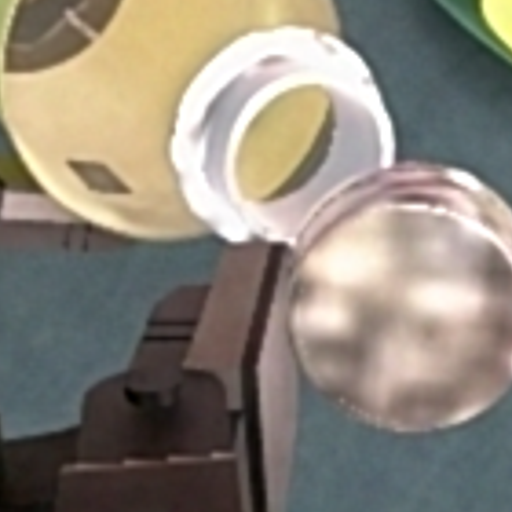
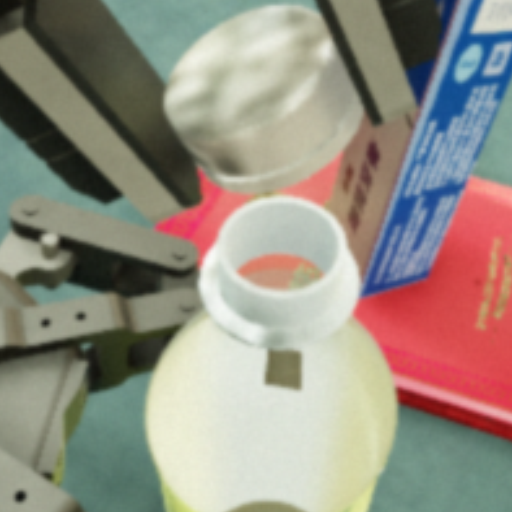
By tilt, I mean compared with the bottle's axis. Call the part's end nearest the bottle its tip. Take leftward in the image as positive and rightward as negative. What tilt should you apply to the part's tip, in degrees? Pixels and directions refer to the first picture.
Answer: 26°
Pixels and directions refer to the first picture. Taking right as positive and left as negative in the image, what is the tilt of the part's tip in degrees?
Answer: 26°
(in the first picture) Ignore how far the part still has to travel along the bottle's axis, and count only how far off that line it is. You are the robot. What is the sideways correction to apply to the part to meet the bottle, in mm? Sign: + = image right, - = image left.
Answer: +2.7 mm
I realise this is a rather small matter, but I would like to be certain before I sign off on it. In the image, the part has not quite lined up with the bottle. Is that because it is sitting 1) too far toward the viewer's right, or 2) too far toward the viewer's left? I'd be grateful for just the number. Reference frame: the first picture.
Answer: 2
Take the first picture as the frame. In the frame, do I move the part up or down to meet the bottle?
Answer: up
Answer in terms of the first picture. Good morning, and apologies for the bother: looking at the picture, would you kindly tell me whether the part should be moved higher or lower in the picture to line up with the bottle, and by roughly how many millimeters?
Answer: Higher, by 4.2 mm
